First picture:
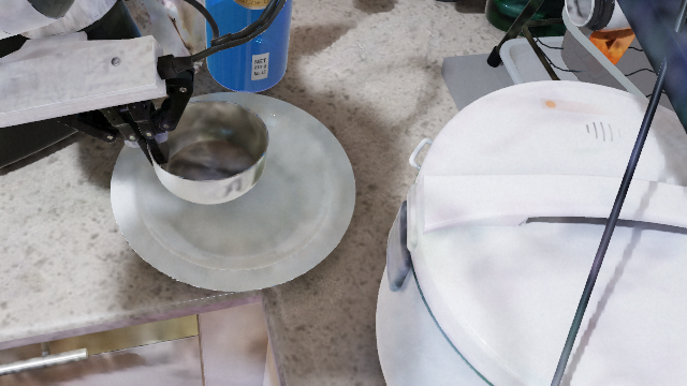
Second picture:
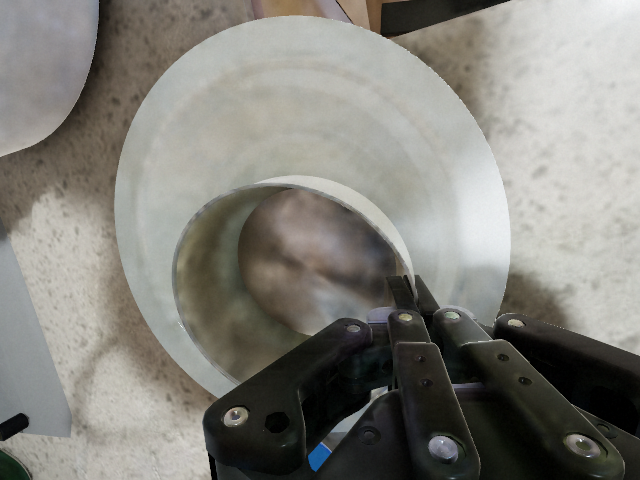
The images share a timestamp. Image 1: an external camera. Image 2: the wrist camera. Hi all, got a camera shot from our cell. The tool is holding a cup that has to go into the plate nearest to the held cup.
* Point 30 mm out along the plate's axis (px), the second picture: [253, 262]
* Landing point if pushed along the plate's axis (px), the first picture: [212, 176]
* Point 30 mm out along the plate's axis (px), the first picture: [236, 163]
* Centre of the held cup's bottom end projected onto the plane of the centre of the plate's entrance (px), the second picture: [318, 262]

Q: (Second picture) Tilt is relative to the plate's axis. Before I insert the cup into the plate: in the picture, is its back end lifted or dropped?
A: Dropped

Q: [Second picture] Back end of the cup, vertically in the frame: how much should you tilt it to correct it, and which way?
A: 9°, up
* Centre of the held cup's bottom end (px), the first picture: [211, 170]

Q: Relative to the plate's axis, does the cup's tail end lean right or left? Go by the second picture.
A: Right

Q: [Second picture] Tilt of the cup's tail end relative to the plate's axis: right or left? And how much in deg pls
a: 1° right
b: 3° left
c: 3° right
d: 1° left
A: c
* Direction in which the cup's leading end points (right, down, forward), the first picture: [-0.07, 0.68, 0.73]

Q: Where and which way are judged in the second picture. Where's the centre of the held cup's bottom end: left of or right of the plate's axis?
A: Right

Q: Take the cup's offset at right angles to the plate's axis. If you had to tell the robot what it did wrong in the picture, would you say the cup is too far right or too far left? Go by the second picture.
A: I'd say it's too far right.

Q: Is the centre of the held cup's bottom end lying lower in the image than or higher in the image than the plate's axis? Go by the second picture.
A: Lower

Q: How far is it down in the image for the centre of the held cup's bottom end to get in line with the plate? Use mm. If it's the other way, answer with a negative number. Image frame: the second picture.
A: -6.4
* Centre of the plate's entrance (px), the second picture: [279, 248]
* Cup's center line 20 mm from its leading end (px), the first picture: [210, 155]
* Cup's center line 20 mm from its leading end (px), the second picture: [301, 285]
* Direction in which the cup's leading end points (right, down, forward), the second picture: [0.26, -0.37, 0.89]
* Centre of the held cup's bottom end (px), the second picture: [313, 267]
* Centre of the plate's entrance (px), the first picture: [236, 182]

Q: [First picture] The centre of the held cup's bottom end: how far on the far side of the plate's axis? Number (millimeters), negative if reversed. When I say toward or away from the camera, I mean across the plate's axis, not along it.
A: 7.5

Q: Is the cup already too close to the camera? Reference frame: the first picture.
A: No
